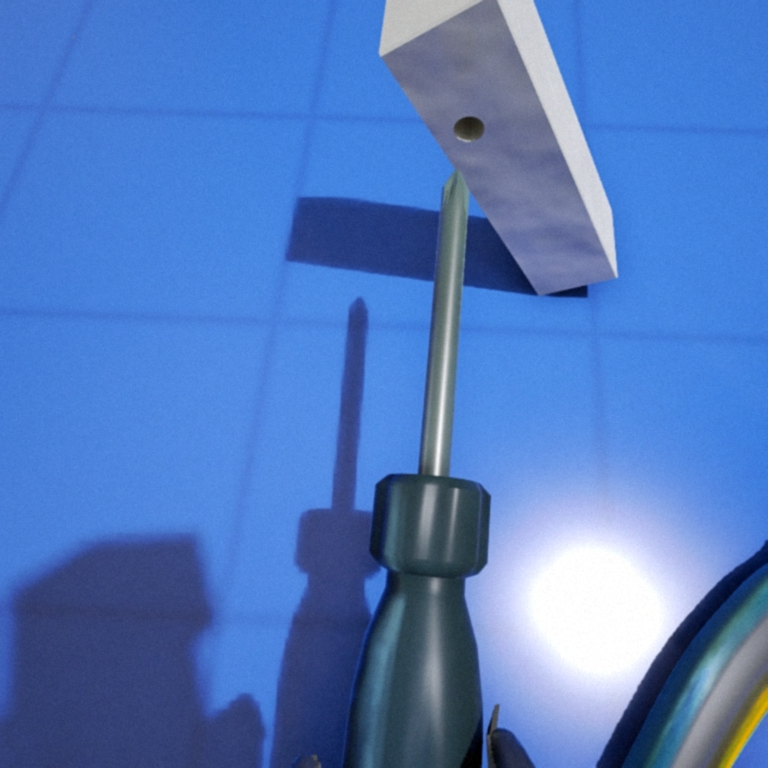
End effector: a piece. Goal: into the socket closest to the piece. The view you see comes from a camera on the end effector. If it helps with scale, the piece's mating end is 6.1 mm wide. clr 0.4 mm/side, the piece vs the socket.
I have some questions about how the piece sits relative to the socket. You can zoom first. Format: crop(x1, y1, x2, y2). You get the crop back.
crop(340, 80, 540, 280)
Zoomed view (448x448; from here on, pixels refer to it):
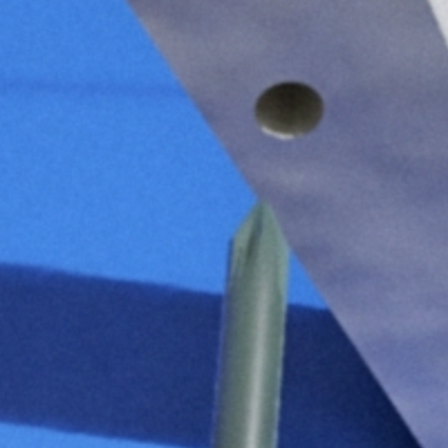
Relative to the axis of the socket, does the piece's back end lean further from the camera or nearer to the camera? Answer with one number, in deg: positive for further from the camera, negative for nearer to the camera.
+8
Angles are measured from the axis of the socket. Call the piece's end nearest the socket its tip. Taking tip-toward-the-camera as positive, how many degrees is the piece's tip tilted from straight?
8 degrees
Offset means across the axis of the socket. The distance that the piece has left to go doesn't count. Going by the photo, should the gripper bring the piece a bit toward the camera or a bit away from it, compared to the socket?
A bit toward the camera, 2.7 mm.
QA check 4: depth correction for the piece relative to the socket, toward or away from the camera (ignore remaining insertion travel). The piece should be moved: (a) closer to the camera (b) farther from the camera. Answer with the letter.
a
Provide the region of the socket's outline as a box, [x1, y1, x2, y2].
[254, 81, 323, 138]
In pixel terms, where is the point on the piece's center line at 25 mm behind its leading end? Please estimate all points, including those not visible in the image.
(245, 431)
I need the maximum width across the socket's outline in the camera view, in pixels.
70 px
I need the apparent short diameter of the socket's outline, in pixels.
56 px
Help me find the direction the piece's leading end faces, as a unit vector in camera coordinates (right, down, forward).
[0.10, -0.96, 0.26]
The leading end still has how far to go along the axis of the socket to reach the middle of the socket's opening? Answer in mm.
9.7 mm
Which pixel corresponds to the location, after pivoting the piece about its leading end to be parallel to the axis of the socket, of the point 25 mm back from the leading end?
(251, 411)
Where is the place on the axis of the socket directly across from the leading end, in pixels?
(285, 183)
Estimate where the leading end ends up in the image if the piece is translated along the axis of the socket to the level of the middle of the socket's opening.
(265, 132)
